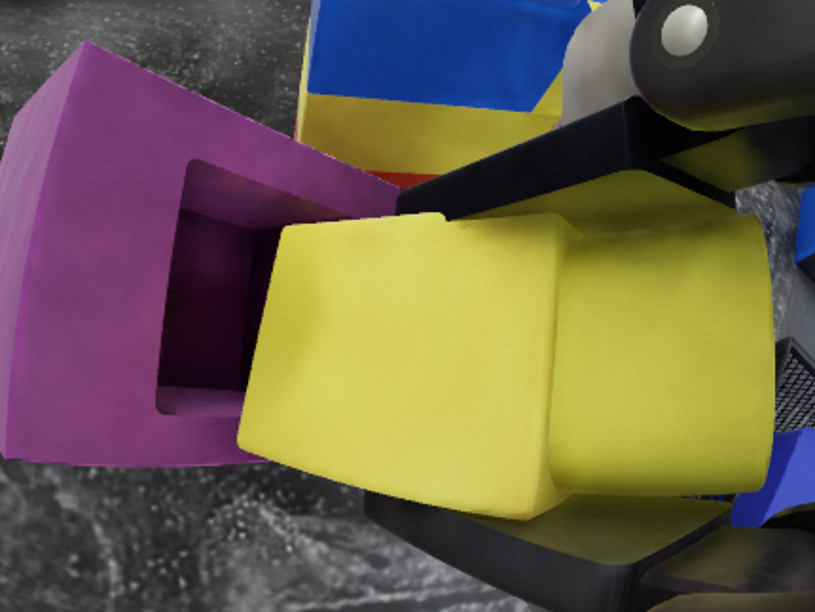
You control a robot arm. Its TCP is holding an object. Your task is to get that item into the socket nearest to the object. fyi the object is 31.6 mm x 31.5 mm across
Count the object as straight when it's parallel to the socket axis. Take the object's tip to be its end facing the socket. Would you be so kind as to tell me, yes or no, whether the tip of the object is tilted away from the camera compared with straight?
No
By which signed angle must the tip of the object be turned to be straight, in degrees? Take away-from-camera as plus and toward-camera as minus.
+3°
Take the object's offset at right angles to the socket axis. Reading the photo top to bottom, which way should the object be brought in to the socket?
Toward the top
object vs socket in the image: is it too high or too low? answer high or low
low
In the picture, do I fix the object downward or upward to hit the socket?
Fix it upward in the picture.
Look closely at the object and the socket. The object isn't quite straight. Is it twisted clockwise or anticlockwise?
clockwise
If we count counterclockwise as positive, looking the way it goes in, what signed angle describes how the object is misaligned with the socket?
-8°
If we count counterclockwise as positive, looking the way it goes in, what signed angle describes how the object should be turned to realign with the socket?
8°
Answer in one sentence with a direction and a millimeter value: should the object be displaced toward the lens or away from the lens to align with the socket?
It should be displaced 9.0 mm toward the lens.
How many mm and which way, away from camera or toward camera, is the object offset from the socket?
9.0 mm away from the camera.
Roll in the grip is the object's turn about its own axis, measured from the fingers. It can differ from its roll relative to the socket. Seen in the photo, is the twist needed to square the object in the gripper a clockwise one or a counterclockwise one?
It's a counterclockwise twist.
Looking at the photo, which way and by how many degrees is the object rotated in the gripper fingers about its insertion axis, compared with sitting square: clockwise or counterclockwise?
clockwise, 6°
